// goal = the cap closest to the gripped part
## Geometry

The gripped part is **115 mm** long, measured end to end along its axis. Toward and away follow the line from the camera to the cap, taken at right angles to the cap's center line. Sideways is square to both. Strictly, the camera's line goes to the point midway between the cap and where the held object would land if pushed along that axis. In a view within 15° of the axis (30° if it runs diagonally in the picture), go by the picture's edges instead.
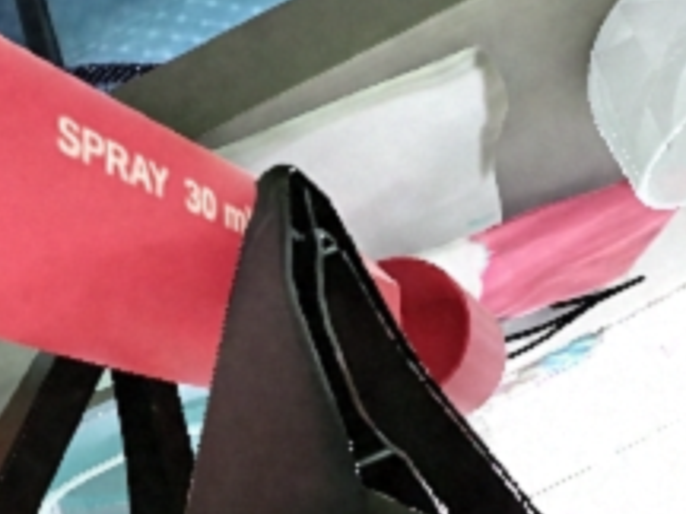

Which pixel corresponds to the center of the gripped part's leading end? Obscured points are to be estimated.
(339, 322)
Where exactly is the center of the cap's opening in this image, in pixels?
(395, 330)
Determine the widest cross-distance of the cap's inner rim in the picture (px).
145 px
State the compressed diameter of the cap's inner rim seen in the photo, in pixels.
133 px
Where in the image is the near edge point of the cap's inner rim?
(456, 362)
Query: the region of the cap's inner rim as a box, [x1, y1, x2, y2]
[328, 260, 466, 401]
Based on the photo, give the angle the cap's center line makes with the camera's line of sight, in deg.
23°
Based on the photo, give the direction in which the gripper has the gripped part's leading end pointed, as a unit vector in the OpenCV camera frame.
[0.50, 0.39, 0.77]
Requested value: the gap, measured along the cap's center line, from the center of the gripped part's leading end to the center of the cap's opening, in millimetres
28.4 mm
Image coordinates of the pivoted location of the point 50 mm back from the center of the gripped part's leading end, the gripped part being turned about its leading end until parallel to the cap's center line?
(210, 252)
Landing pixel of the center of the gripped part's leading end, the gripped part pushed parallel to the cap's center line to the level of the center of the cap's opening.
(389, 349)
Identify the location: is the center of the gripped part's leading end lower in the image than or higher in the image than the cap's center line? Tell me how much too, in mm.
lower, 4.3 mm
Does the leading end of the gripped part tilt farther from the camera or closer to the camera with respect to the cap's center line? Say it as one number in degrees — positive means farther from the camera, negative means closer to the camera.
-6
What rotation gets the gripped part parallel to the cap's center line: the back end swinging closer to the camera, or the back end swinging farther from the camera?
closer
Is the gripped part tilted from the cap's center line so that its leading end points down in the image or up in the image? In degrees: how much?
up, 5°
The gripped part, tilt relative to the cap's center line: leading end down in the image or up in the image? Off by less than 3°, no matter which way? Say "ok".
up
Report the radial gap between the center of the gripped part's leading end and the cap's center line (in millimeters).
4.4 mm
